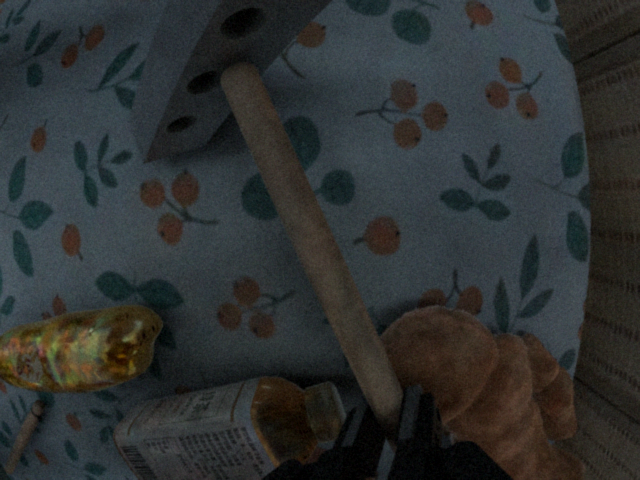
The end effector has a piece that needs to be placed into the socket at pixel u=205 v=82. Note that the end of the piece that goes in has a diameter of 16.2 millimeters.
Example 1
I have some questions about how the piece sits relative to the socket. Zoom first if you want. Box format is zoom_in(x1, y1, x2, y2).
zoom_in(160, 0, 350, 190)
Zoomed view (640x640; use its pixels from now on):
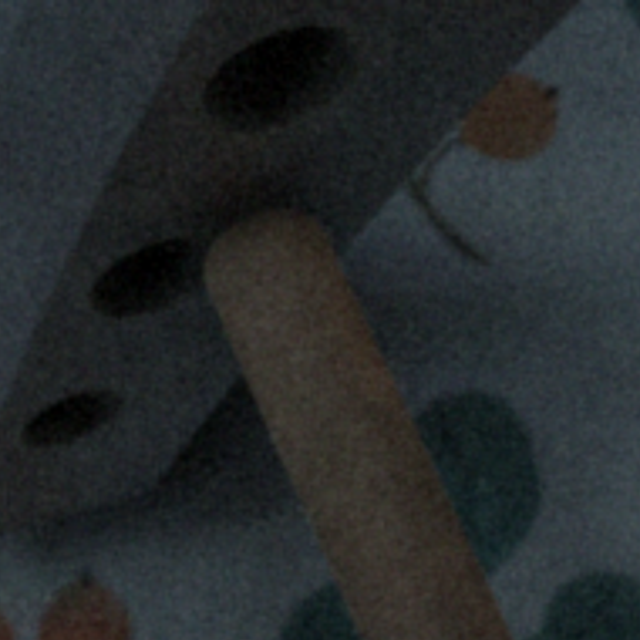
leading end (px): (252, 230)
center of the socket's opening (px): (152, 279)
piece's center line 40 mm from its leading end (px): (373, 499)
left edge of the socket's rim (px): (90, 308)
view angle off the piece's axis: 61 degrees
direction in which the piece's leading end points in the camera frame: [-0.42, -0.91, -0.07]
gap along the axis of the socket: 1 mm
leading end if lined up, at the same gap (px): (154, 285)
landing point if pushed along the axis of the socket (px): (249, 223)
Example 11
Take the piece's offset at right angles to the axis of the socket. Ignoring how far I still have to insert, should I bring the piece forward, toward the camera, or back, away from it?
I should bring it back.
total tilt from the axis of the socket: 1 degree
